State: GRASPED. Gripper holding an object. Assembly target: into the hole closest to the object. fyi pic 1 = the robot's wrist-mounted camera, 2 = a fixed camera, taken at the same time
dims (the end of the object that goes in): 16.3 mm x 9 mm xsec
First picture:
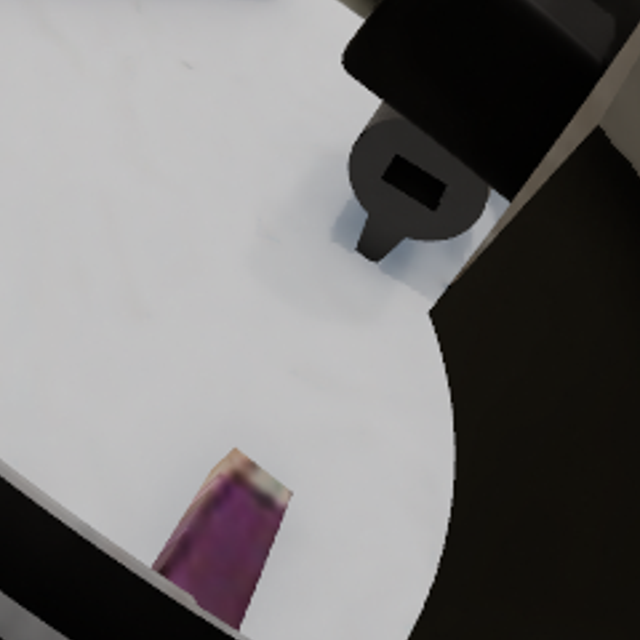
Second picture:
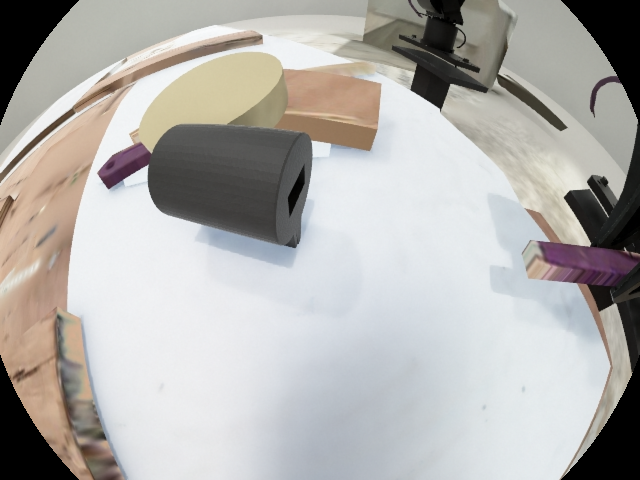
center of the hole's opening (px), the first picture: (415, 183)
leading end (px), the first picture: (252, 479)
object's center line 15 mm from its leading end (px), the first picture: (223, 536)
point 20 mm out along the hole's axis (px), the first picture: (393, 226)
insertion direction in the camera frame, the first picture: [0.42, -0.59, 0.69]
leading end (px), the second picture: (528, 259)
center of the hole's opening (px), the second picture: (297, 189)
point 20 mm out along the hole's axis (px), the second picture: (355, 202)
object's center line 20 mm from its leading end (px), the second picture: (558, 262)
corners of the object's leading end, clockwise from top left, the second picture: (528, 239), (538, 265), (528, 278), (520, 253)
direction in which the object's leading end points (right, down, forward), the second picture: [-0.96, -0.10, 0.26]
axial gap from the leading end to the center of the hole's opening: 98.8 mm
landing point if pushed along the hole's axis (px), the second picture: (297, 196)
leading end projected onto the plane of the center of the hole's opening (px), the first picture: (410, 190)
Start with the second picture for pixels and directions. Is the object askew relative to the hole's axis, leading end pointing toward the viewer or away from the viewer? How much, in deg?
8° away
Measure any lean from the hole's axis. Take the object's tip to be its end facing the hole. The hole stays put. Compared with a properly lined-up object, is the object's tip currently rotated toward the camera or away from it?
The tip is rotated 8° away from the camera.
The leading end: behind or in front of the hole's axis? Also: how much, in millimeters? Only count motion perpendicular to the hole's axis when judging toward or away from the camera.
2.3 mm behind
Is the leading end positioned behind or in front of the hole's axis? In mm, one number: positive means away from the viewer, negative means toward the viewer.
2.3
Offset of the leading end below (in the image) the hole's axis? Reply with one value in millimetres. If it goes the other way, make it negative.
2.1
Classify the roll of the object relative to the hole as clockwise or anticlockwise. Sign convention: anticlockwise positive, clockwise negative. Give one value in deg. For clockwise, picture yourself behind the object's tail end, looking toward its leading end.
-8
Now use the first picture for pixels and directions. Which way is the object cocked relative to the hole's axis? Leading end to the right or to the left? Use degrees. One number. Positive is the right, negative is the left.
-2
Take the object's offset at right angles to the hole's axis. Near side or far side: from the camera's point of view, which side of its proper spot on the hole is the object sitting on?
Far side
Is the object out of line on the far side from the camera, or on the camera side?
On the far side from the camera, 3.1 mm.
